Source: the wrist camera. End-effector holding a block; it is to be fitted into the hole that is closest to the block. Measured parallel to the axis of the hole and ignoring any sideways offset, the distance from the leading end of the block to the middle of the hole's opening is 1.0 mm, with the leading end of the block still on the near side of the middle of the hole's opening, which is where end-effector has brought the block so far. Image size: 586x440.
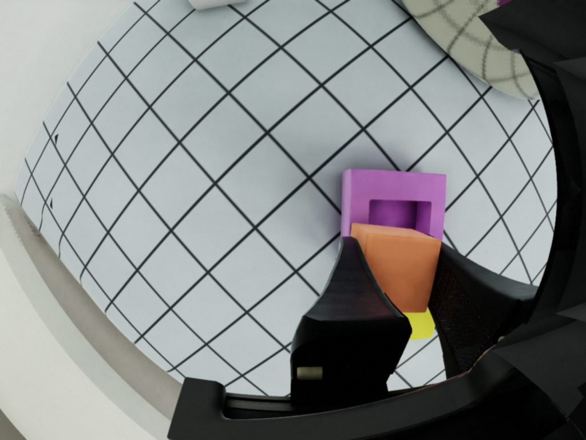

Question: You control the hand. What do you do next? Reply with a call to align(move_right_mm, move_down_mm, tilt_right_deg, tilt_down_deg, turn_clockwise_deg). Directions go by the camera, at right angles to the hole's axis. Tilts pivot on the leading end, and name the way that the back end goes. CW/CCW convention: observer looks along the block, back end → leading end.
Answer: align(11.5, -12.6, -1, 1, -5)
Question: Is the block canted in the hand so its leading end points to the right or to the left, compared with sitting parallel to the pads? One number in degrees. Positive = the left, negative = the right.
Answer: 0
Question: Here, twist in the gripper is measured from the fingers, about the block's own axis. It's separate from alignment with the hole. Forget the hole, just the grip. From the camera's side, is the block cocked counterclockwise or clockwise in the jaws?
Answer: clockwise
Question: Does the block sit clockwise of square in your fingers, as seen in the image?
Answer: Yes
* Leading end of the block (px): [378, 257]
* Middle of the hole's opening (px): [399, 233]
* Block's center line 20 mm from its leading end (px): [390, 267]
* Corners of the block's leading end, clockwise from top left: [351, 222], [412, 228], [402, 288], [342, 284]
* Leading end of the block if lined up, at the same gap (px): [400, 233]
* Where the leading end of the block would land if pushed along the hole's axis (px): [378, 256]
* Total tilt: 2 degrees
